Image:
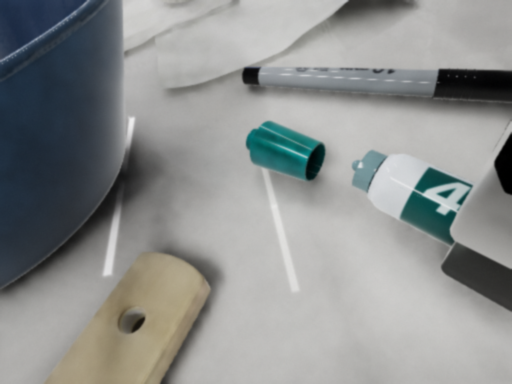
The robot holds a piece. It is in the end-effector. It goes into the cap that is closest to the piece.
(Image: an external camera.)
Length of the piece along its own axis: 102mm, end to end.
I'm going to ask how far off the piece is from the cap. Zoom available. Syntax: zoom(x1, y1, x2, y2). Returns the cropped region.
zoom(232, 50, 512, 330)
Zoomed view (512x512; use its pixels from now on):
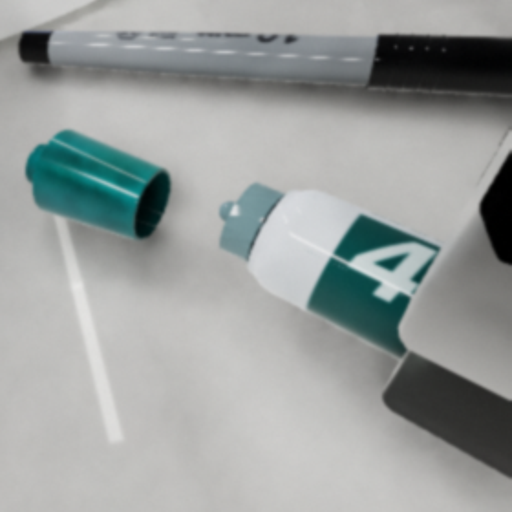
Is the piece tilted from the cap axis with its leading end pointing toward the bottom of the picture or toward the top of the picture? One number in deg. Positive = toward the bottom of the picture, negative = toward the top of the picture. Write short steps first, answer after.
Leading end at (220, 207)
20 mm back along its center line: (336, 262)
If it were straight, that would be at (343, 249)
The difference has a component of 14.1 px toward the bottom of the picture
At about 6.68 px/mm, that's 14.1 / 6.68 = 2.1 mm
Its rear end leans asin(2.1 / 20) = 6° that way, so its leading end points toward the top of the picture
Final answer: -6
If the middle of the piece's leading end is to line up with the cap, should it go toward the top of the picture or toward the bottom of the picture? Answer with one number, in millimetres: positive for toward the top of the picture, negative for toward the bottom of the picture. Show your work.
Leading end at (220, 207), cap at (152, 205)
Gap along the axis ≈ 14.0 mm
Pushed straight in, it lands at (148, 182)
Its miss has a component of 20.1 px toward the top of the picture
Scale that way ≈ 5.44 px/mm
Offset = 20.1 / 5.44 = 3.7 mm
Final answer: -3.7
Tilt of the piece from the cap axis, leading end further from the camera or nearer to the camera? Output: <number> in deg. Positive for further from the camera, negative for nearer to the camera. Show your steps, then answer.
If it were straight, the piece would be seen about 74° from end-on
It's seen about 73° from end-on
Its rear end leans 74 - 73 = 1° nearer to the camera, so its leading end points further from the camera
Final answer: 1
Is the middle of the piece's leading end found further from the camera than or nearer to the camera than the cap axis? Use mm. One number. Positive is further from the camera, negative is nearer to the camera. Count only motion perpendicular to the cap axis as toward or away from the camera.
-5.9
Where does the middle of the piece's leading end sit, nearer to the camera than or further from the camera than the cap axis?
Nearer
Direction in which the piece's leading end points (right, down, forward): [-0.74, -0.46, 0.50]
